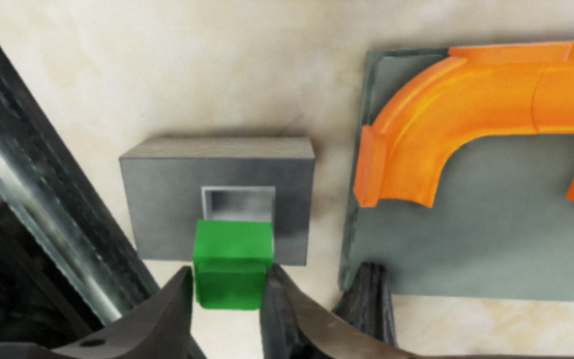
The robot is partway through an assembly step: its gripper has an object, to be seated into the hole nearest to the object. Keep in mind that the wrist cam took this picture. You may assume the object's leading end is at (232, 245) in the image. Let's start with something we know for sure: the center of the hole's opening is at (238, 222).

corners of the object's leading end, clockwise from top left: (197, 218), (270, 220), (262, 269), (199, 267)
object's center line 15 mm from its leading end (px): (232, 273)
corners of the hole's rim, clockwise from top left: (204, 189), (272, 190), (270, 253), (209, 251)
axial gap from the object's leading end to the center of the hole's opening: 17 mm
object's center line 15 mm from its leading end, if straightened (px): (228, 264)
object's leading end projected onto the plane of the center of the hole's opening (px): (237, 227)
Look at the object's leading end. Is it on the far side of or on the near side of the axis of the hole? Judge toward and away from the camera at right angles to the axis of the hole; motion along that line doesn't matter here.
far side
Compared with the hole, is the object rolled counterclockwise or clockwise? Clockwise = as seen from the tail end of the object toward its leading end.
clockwise
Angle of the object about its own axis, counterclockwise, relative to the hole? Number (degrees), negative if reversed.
-6
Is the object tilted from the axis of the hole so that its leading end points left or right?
left
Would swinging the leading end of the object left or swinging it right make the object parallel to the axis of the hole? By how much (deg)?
10° right
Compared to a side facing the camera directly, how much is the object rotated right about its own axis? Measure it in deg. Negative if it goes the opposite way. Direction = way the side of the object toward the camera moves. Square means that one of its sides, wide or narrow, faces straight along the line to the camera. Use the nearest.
2
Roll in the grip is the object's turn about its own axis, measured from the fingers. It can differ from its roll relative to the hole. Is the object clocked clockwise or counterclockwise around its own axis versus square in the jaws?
clockwise
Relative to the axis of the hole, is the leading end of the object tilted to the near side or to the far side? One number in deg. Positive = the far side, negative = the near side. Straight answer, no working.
-17
